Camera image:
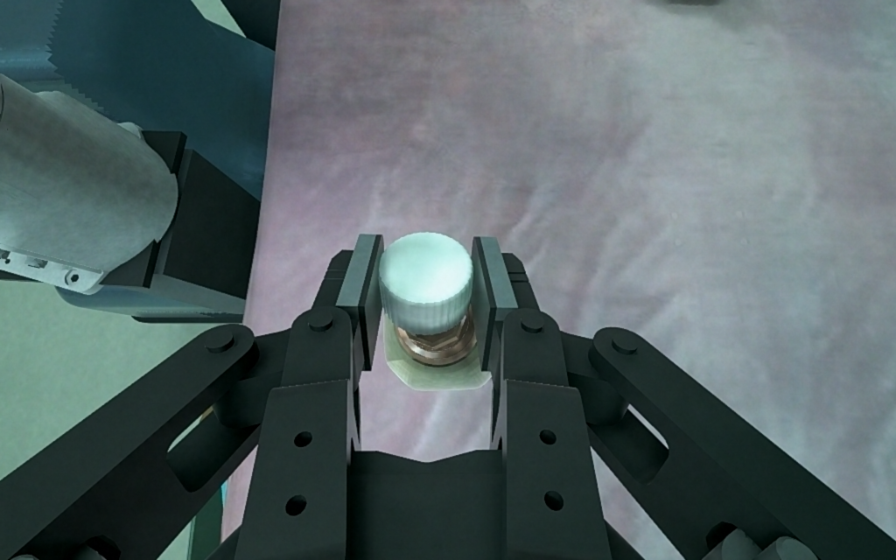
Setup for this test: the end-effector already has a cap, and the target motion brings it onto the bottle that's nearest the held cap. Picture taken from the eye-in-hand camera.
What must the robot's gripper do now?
Tilt the cap's back end 6° left and 25° down in the image, pivoting on its lower end. Shift the cap 3.4 mm down in the image. Then push it straight on.

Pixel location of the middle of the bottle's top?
[431, 313]

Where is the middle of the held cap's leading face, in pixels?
[426, 296]

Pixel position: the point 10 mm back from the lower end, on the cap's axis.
[426, 277]

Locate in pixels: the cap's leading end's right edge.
[470, 298]

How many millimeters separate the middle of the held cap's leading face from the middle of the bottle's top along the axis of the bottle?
Hard to tell when looking along the axis: probably 3 to 18 mm. A look from the side would settle it.

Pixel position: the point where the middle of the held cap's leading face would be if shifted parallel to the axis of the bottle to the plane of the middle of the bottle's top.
[431, 304]
